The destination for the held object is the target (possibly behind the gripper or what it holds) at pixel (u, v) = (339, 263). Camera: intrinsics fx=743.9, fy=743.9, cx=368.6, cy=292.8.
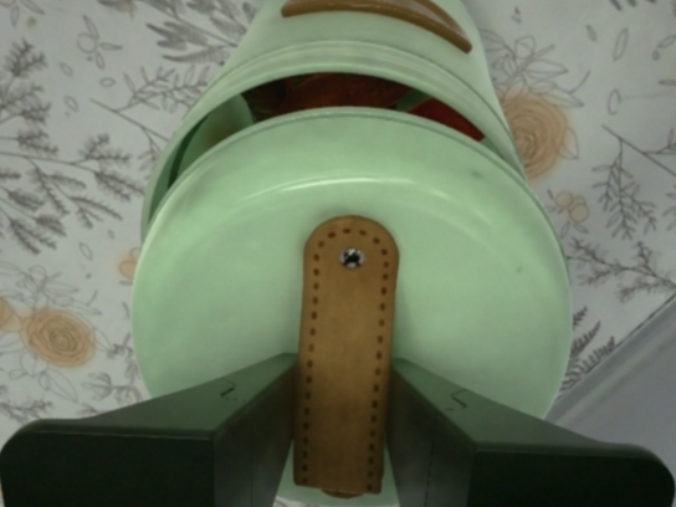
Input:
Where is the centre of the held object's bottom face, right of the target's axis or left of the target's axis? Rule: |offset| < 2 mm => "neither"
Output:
Right

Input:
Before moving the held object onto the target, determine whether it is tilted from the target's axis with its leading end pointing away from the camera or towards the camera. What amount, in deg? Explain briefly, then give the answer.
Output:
If it were straight, the held object would be seen about 34° from end-on
It's seen about 35° from end-on
Its rear end leans 35 - 34 = 1° away from the camera, so its leading end points towards the camera
=> 1 deg towards

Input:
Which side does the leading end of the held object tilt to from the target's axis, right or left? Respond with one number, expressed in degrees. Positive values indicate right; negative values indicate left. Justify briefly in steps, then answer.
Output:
Leading end at (353, 311)
30 mm back along its center line: (347, 386)
If it were straight, that would be at (346, 383)
The difference has a component of 1.6 px right
At about 4.33 px/mm, that's 1.6 / 4.33 = 0.4 mm
Its rear end leans asin(0.4 / 30) = 1° that way, so its leading end points left
=> -1

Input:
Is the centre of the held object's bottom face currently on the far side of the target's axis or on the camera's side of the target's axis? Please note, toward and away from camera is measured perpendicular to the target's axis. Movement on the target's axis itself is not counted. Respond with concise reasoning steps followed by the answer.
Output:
Leading end at (353, 311), target at (339, 263)
Gap along the axis ≈ 5.6 mm
Pushed straight on, it lands at (354, 300)
Its miss has a component of 34.8 px away from the camera
Scale that way ≈ 3.18 px/mm
Offset = 34.8 / 3.18 = 10.9 mm
=> Far side

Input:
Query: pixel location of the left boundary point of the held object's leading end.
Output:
(139, 288)

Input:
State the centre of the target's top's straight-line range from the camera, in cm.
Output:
19.6 cm

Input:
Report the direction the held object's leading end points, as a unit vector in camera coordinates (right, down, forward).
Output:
[0.02, -0.55, 0.83]
